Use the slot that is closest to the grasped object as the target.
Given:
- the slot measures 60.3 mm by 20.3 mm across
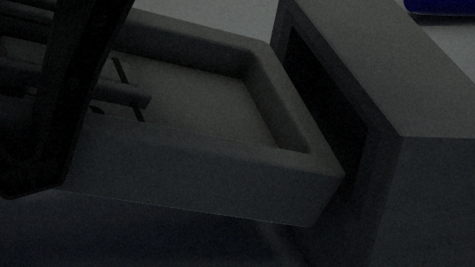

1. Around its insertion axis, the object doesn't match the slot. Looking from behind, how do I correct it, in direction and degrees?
Counter-clockwise by 9°
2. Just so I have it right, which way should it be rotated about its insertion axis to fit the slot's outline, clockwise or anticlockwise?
Anticlockwise
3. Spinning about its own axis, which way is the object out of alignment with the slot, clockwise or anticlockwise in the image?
It's out clockwise.
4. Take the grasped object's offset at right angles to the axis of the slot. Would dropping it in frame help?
No
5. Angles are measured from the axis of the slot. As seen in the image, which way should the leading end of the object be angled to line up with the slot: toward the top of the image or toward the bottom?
top
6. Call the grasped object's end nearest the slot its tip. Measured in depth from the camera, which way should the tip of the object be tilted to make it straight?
Toward the camera
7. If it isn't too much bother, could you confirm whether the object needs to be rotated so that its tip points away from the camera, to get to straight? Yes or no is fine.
No
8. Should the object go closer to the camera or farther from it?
Closer
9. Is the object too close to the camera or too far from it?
Too far
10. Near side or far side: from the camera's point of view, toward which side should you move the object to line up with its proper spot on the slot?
Near side
